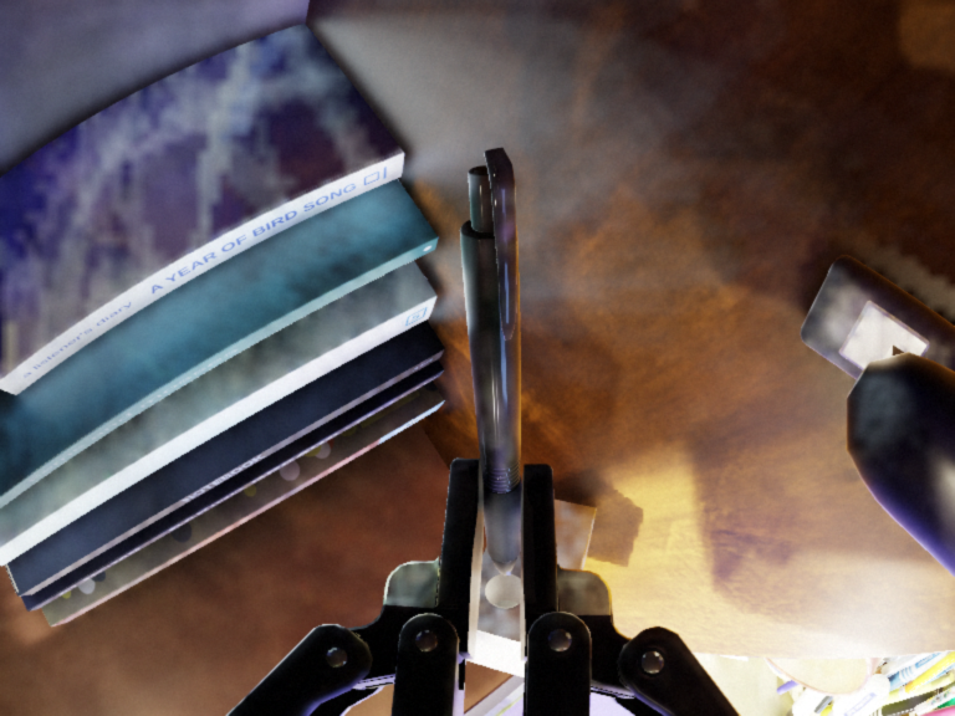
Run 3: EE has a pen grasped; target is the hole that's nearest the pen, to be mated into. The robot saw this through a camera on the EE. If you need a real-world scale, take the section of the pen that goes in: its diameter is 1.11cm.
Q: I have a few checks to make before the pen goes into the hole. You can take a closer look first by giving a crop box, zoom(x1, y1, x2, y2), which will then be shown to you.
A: zoom(430, 500, 580, 650)
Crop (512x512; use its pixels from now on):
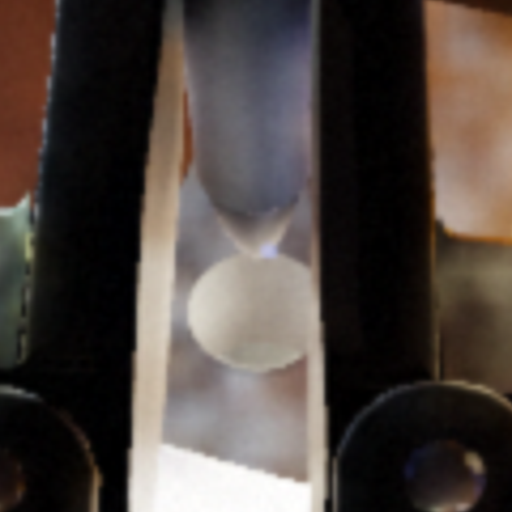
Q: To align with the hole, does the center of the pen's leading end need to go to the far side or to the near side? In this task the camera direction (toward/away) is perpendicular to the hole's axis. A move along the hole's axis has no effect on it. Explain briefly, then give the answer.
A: Leading end at (256, 255), hole at (258, 309)
Gap along the axis ≈ 0.6 mm
Pushed straight in, it lands at (257, 258)
Its miss has a component of 51.8 px to the far side
Scale that way ≈ 8.13 px/mm
Offset = 51.8 / 8.13 = 6.4 mm
Answer: near side
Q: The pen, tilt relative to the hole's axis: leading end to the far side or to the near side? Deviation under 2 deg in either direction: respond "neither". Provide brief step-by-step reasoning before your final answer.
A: If it were straight, the pen would be seen about 29° from end-on
It's seen about 24° from end-on
Its tail end leans 29 - 24 = 5° to the near side, so its leading end points to the far side
Answer: far side
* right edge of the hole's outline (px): (328, 306)
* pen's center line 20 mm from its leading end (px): (253, 171)
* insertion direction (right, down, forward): [0.06, 0.82, 0.58]
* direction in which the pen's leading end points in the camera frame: [0.06, 0.77, 0.64]
